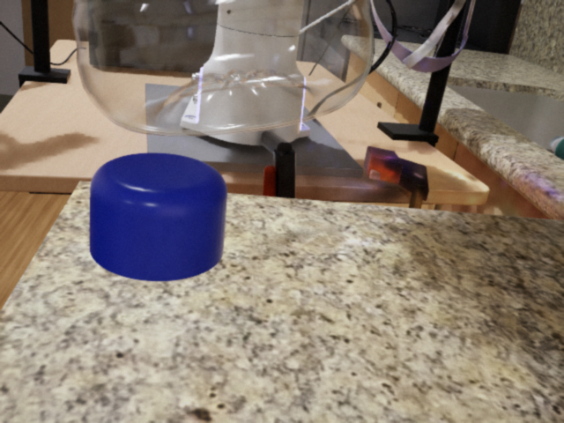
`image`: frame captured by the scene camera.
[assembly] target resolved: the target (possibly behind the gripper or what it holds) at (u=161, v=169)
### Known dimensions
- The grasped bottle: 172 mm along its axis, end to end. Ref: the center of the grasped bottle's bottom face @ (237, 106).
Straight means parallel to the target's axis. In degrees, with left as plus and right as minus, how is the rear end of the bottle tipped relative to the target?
+12°

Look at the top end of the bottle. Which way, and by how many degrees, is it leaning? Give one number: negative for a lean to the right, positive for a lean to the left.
+12°

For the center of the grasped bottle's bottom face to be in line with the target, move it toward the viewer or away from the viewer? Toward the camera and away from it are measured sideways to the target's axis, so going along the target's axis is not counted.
toward

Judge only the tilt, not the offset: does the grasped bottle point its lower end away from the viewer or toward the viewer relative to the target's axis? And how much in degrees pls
1° toward

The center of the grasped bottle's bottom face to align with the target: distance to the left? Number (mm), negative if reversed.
16.1

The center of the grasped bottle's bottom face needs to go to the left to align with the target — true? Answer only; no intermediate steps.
yes

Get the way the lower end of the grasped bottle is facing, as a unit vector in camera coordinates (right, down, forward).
[0.09, 0.91, 0.41]

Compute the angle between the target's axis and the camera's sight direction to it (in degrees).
69

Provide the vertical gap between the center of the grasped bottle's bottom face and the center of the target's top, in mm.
14.3

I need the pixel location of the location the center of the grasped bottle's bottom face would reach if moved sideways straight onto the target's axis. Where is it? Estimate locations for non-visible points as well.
(164, 107)

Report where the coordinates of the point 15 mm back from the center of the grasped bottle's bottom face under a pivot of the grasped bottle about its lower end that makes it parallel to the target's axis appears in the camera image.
(243, 39)

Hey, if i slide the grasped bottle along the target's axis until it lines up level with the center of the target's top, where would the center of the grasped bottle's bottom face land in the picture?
(231, 164)
